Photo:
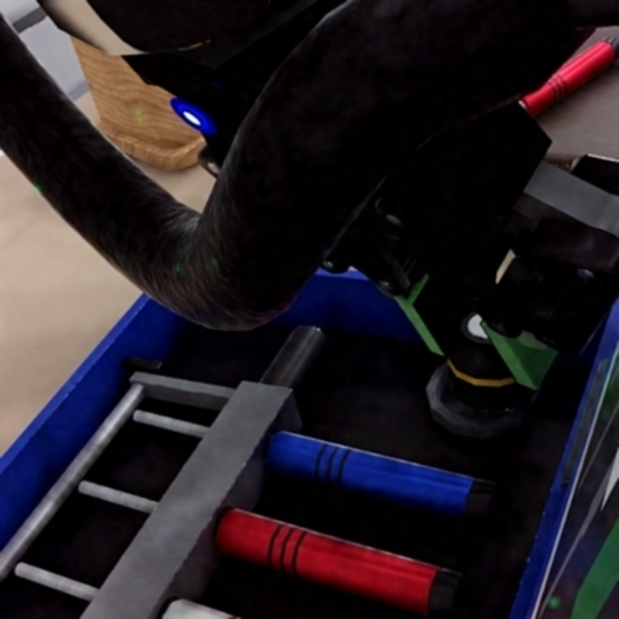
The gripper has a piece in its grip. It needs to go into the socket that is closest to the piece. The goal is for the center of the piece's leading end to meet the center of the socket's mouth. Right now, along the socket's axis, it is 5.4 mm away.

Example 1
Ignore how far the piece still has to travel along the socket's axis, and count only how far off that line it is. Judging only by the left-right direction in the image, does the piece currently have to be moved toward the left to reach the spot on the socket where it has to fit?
Yes
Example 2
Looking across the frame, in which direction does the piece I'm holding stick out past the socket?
To the right.
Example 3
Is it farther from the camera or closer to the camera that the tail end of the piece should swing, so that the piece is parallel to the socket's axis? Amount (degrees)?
Closer, 4 degrees
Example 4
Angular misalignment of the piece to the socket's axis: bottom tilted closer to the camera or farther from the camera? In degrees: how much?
Closer, 4 degrees
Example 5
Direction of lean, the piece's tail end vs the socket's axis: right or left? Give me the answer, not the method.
Right
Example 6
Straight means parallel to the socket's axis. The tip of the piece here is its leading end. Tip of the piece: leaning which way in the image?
Left
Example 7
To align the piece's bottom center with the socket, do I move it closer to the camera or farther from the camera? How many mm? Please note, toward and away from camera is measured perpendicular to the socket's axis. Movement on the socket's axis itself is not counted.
Farther, 6.0 mm
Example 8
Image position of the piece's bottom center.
(493, 385)
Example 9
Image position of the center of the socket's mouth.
(482, 386)
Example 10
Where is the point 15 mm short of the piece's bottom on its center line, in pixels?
(492, 349)
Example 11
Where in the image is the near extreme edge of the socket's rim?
(486, 419)
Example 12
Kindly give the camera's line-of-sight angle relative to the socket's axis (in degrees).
47 degrees
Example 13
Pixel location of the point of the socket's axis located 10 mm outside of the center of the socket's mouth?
(479, 364)
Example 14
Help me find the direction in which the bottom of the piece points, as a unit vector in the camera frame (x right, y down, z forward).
[0.13, 0.83, 0.55]
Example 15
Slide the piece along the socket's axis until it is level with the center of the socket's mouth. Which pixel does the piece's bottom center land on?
(494, 397)
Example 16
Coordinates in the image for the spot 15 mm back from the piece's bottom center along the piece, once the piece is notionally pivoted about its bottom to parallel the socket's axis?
(489, 352)
